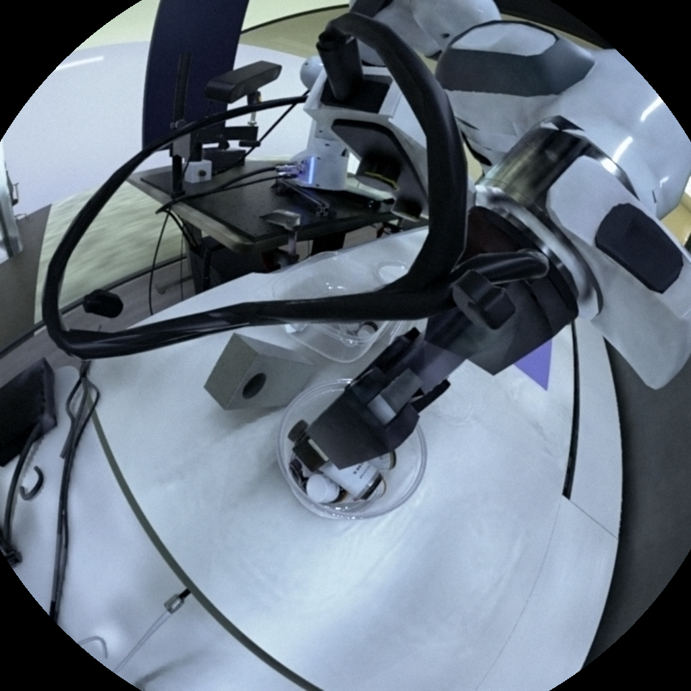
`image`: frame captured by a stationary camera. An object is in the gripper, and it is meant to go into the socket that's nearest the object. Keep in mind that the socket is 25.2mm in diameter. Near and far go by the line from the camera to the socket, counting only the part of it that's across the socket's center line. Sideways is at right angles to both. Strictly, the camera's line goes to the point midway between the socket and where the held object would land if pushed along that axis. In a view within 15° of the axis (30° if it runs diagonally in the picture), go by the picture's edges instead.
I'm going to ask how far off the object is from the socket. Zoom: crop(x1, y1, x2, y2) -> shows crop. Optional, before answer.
crop(180, 330, 400, 550)
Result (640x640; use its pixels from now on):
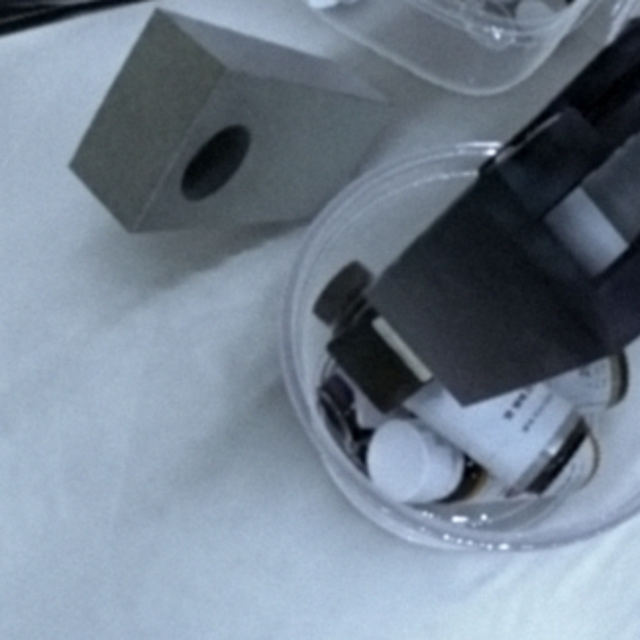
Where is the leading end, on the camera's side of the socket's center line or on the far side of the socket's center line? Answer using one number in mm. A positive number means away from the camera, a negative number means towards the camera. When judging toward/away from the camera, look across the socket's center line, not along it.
6
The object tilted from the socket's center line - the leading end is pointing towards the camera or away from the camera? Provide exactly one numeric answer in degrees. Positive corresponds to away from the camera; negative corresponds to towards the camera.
0
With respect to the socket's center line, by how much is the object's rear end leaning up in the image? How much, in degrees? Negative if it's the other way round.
0
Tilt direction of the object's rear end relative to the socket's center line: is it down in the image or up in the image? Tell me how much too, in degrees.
0 degrees
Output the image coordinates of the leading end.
(336, 288)
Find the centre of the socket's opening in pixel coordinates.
(216, 163)
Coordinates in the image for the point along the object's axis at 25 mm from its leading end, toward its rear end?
(414, 351)
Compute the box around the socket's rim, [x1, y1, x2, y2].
[180, 124, 250, 201]
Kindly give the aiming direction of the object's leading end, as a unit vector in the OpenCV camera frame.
[-0.79, -0.53, 0.30]
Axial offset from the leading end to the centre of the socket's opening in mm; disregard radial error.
45 mm
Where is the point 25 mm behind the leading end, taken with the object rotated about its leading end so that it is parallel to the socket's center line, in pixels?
(414, 351)
